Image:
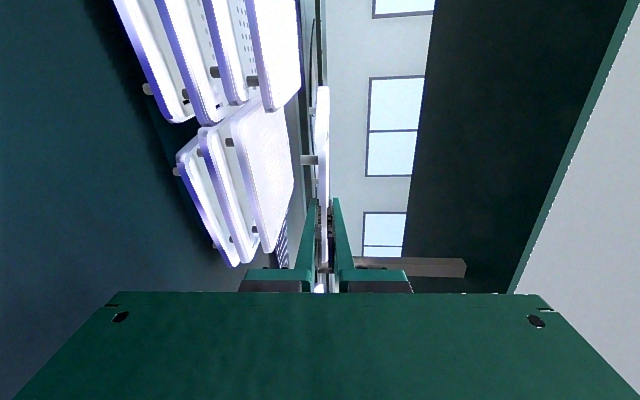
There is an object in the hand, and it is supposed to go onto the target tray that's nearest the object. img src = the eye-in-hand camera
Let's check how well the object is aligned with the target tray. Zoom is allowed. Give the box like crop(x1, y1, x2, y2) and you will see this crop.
crop(110, 0, 460, 350)
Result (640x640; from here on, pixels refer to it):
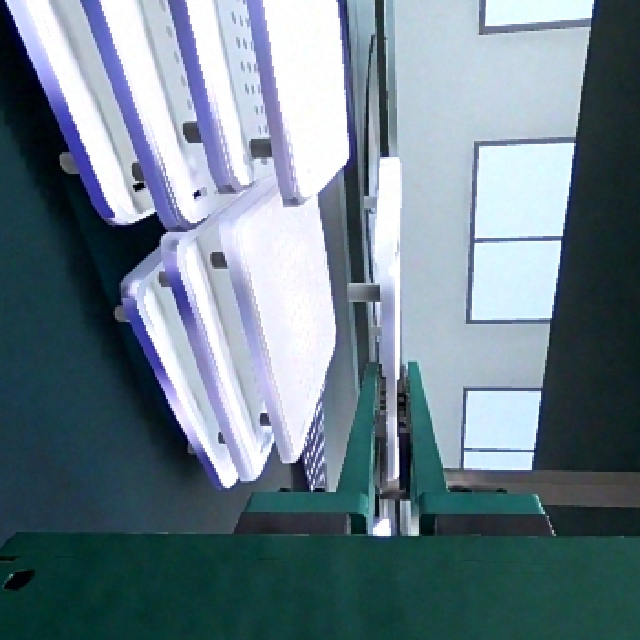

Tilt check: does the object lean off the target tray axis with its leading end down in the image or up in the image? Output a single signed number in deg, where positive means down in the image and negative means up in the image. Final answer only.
-1

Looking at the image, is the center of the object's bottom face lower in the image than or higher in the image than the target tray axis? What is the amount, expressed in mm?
Lower, 7.2 mm

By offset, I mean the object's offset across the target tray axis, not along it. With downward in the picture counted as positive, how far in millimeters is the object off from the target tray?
+7.2 mm

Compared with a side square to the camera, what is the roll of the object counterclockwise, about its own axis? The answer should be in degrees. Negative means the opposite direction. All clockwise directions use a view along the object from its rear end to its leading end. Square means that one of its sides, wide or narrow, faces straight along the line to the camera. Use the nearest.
35

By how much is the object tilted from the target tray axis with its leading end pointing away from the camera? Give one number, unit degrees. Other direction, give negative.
-3

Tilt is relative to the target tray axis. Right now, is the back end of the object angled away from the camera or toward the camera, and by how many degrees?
Away from the camera, 3 degrees

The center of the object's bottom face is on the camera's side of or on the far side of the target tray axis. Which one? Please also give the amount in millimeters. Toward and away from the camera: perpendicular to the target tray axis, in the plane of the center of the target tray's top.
Can't tell exactly from this view: somewhere between 15.0 mm to the camera's side and 0.0 mm. I'd look again from closer, or from another side.
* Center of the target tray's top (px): (305, 303)
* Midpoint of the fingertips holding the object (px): (392, 389)
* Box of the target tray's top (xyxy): [235, 158, 338, 473]
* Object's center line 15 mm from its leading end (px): (393, 317)
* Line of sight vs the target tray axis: 75°
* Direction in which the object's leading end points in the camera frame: [-1.00, -0.01, 0.04]
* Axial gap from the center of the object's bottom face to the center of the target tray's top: 30.0 mm
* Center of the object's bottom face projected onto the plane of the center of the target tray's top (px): (302, 318)
